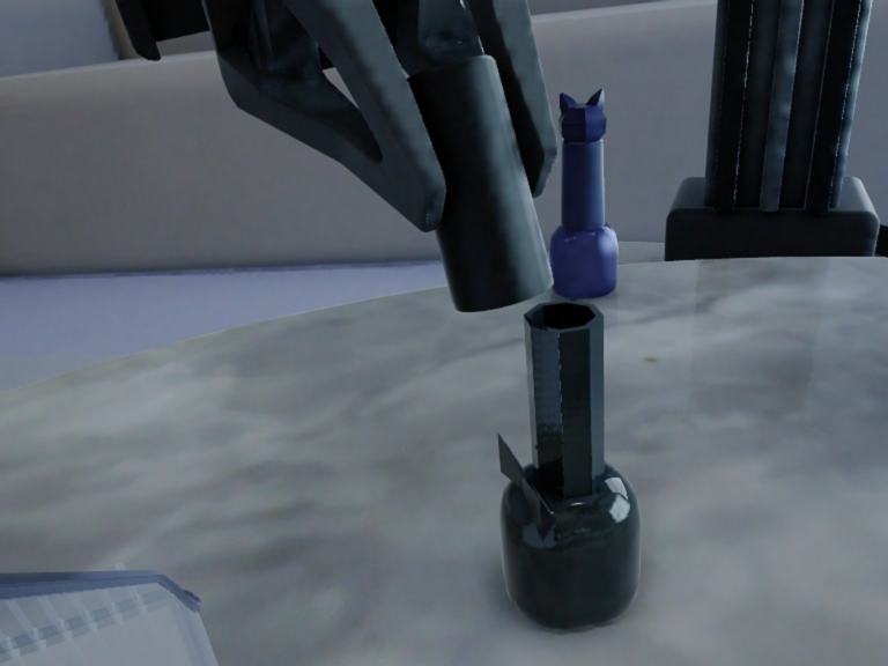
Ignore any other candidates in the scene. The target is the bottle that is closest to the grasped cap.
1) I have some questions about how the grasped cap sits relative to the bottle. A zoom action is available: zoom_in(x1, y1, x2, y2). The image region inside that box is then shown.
zoom_in(350, 0, 720, 370)
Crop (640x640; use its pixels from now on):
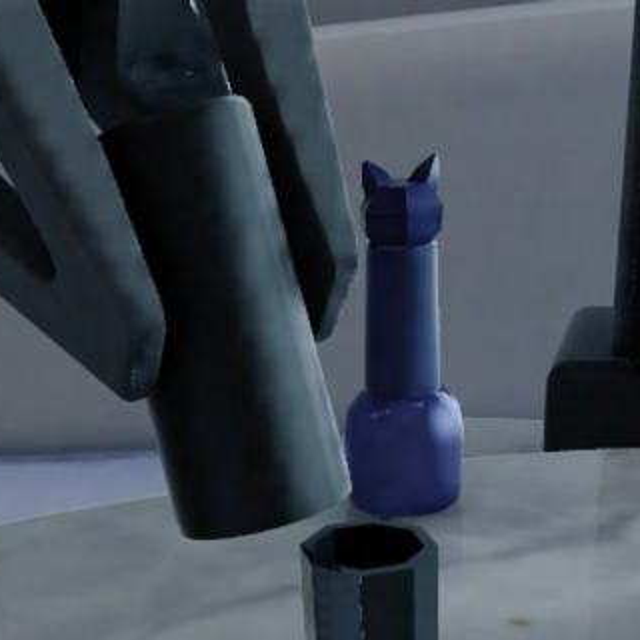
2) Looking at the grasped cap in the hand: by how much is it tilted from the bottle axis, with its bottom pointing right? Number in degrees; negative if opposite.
+11
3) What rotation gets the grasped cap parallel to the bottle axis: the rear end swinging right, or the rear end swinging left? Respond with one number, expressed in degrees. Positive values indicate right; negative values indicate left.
+11
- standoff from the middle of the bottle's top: 5.1 mm
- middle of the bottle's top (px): (367, 545)
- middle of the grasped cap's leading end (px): (265, 510)
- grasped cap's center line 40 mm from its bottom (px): (173, 159)
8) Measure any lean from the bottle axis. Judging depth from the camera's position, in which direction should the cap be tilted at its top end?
Toward the camera's position
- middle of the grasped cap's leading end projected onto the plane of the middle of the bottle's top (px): (267, 549)
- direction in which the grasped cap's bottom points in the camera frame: [0.27, 0.93, 0.25]
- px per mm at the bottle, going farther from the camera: 3.6
